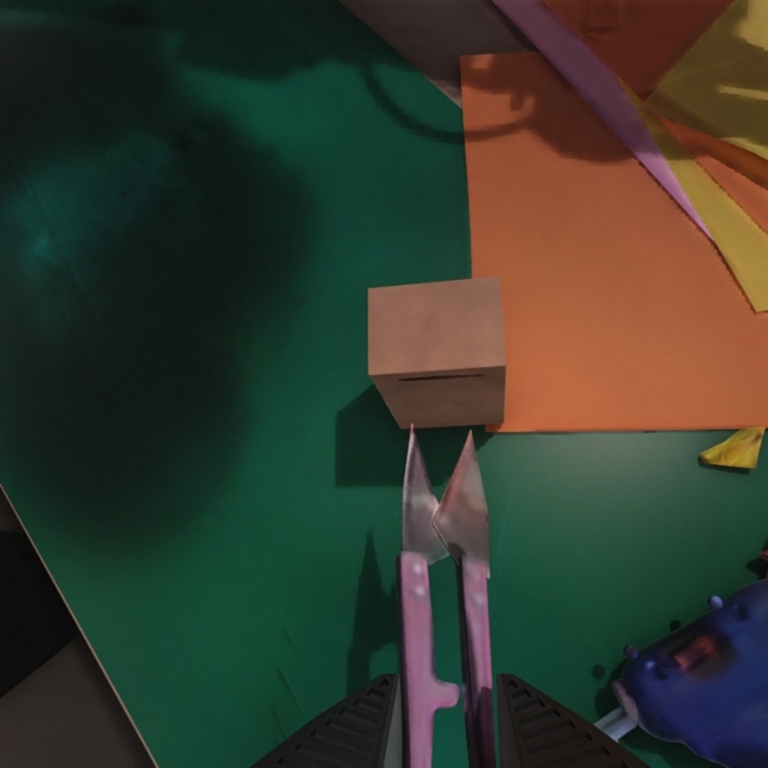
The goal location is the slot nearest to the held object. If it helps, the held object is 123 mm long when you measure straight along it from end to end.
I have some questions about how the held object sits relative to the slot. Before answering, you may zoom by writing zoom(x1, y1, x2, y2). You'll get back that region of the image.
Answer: zoom(230, 328, 670, 768)
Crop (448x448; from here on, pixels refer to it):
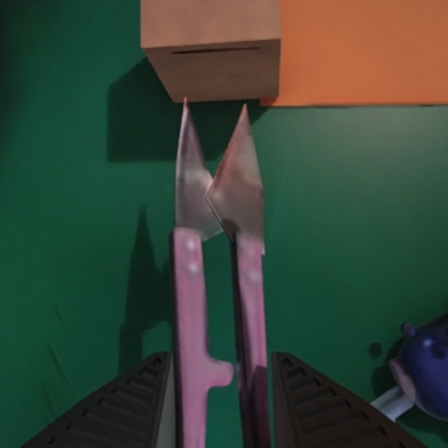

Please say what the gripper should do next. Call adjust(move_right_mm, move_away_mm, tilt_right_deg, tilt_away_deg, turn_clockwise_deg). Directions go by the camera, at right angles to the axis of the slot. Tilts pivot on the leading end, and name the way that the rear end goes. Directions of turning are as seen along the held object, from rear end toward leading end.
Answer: adjust(0.6, -0.2, 0, 13, 0)

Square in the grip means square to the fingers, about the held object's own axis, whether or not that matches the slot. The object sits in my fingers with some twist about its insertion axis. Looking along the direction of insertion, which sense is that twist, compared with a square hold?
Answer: Clockwise

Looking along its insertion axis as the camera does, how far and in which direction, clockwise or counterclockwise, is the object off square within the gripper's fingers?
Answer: It's 19.9° clockwise off square in the fingers.
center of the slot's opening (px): [215, 50]
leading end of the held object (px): [215, 100]
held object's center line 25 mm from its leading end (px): [218, 176]
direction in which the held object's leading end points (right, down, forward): [0.01, -0.85, 0.53]
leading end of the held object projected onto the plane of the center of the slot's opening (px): [213, 50]
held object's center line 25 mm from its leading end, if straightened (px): [218, 181]
